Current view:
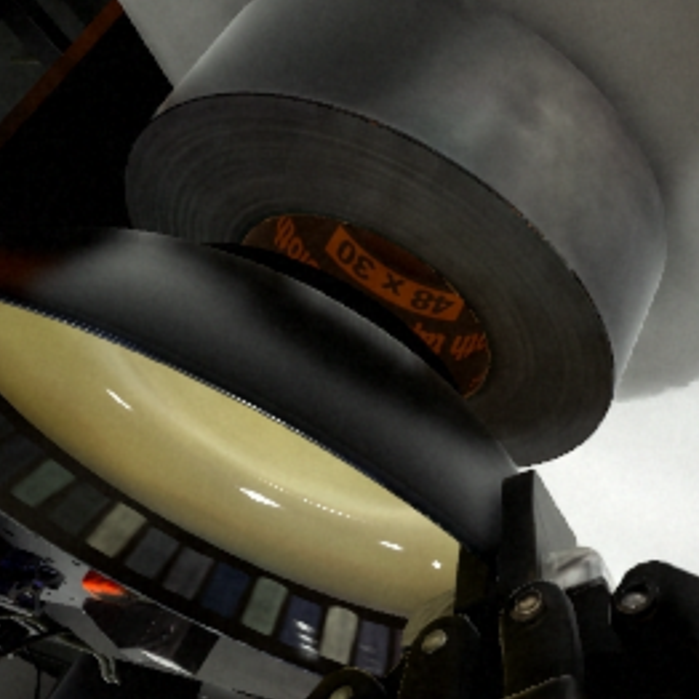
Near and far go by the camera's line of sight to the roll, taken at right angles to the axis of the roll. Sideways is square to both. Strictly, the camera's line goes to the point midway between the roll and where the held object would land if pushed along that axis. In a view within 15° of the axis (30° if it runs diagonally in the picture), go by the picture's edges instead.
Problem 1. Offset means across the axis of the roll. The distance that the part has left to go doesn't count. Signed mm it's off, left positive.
5.5 mm
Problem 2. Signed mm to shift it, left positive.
-5.5 mm
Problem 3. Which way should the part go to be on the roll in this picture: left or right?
right
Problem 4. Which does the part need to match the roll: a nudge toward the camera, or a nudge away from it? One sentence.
It needs a nudge toward the camera.
